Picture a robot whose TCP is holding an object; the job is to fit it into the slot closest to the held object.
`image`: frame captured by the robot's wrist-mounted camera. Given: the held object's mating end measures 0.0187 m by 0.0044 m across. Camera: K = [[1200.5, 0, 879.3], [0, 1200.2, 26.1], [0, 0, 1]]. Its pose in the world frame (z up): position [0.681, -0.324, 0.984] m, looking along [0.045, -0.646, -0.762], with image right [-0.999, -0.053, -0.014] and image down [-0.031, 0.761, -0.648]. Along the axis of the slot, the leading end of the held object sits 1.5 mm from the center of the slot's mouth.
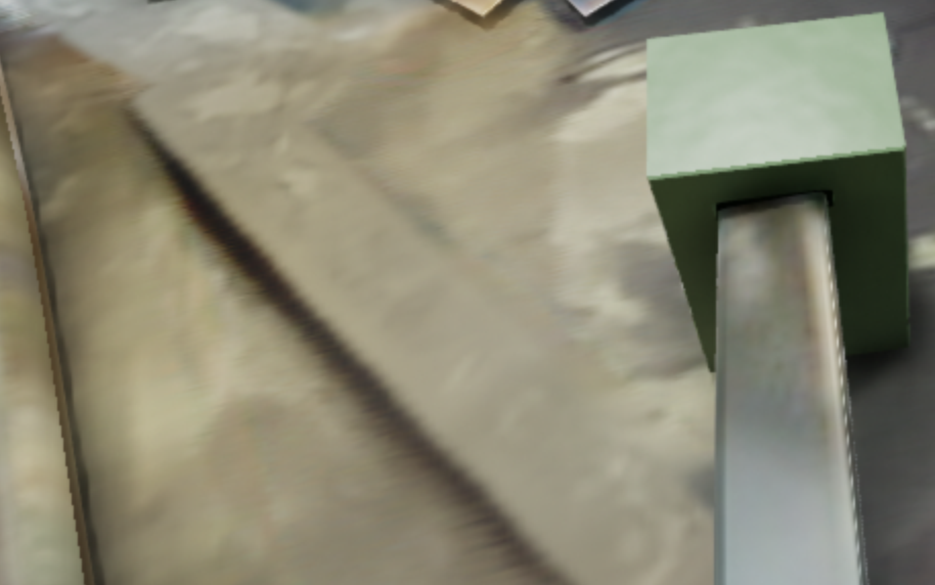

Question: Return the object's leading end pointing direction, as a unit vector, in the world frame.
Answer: [0.15, -0.98, -0.10]
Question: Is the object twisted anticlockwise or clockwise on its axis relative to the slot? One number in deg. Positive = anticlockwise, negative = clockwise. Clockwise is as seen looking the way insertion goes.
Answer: 6.5
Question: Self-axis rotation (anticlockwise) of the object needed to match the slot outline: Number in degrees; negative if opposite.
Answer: -6.5
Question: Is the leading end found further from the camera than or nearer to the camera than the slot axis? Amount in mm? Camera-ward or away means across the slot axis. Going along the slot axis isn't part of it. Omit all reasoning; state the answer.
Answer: nearer, 1.7 mm
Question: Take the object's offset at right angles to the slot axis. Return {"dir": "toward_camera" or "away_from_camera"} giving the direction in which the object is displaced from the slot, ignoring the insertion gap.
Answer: {"dir": "toward_camera"}
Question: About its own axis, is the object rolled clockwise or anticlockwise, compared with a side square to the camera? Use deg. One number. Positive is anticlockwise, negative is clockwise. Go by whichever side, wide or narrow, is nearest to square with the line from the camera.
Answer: 10.7
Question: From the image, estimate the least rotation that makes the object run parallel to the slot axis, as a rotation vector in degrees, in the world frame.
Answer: [-6, -1, 1]
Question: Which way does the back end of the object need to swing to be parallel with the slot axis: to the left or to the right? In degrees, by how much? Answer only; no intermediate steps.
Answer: right, 1.4°
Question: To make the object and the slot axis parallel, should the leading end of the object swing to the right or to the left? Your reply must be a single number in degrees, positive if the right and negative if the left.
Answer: -1.4
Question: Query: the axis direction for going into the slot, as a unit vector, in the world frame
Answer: [0.17, -0.98, 0.00]
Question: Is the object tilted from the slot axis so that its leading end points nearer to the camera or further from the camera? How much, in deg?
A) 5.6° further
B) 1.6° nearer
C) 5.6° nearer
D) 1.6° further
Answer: A
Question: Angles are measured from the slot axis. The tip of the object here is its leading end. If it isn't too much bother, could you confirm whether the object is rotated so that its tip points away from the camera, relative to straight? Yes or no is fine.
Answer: Yes
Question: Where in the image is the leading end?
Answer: (773, 207)
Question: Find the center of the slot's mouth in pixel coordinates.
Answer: (774, 205)
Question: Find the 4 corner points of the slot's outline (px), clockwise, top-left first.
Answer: (711, 202), (833, 188), (835, 207), (715, 221)
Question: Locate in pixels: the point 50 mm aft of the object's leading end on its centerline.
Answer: (786, 501)
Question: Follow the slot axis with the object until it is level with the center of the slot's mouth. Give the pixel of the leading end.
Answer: (772, 199)
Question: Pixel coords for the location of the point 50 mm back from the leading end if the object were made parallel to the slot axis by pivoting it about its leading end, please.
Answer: (796, 515)
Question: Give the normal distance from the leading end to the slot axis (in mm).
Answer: 1.7 mm
